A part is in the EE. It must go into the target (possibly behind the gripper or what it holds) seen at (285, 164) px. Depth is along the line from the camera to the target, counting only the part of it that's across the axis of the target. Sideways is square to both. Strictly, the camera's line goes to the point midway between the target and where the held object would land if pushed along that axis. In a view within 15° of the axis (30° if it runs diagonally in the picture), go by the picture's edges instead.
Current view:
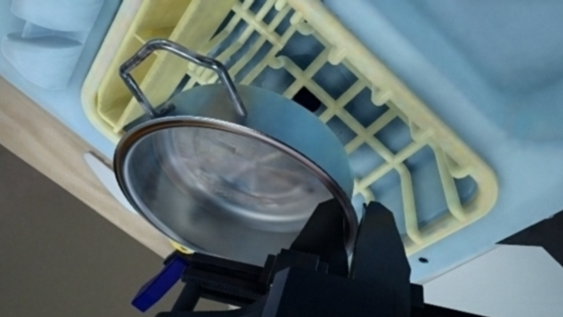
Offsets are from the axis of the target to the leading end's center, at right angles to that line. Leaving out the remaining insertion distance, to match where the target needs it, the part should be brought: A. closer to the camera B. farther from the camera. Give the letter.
B
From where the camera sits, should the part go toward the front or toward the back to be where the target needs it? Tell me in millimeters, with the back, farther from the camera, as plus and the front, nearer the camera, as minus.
+6.5 mm
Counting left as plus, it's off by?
13.8 mm
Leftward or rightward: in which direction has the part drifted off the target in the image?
Leftward
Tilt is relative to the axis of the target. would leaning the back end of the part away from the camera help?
no
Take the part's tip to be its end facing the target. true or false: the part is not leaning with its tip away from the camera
true
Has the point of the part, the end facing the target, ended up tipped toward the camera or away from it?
Toward the camera
